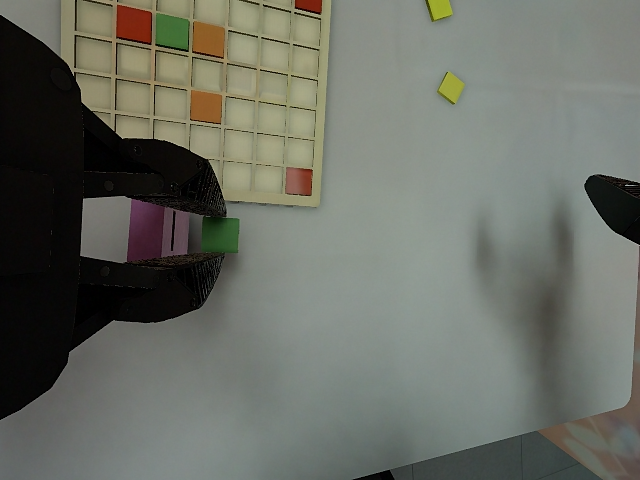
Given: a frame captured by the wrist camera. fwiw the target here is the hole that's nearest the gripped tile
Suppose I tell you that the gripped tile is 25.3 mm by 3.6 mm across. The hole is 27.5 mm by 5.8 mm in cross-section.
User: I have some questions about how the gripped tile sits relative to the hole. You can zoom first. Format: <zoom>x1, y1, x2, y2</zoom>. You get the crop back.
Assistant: <zoom>160, 180, 280, 300</zoom>
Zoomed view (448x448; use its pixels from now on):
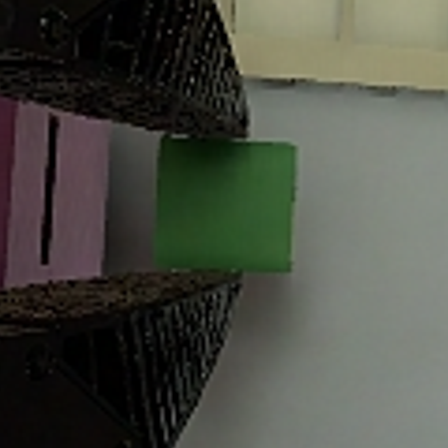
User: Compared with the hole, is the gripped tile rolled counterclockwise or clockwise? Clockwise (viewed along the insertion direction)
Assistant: counterclockwise
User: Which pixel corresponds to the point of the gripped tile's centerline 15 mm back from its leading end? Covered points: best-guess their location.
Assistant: (239, 205)
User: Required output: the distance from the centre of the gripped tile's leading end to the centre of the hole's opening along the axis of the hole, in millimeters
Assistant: 22.1 mm
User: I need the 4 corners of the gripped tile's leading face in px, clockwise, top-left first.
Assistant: (159, 135), (164, 136), (158, 266), (153, 267)
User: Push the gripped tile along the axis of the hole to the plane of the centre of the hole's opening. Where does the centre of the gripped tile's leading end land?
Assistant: (32, 195)
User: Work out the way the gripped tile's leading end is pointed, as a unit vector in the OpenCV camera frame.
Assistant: [-0.99, -0.05, -0.16]
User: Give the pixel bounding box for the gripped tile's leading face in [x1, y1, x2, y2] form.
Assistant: [153, 135, 164, 267]
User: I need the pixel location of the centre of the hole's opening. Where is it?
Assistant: (49, 189)
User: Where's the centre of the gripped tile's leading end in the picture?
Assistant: (158, 201)
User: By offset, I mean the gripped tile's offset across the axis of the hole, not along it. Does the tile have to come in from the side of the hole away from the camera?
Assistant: No
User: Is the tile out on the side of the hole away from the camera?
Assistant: No
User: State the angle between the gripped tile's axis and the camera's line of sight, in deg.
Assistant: 76°
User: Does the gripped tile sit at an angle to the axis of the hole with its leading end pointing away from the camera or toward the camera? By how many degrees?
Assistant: away, 5°
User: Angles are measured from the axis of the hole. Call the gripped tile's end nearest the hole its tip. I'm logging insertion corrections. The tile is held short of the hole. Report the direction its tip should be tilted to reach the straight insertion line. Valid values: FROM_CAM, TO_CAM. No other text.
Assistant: TO_CAM
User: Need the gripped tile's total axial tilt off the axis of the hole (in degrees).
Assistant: 5°
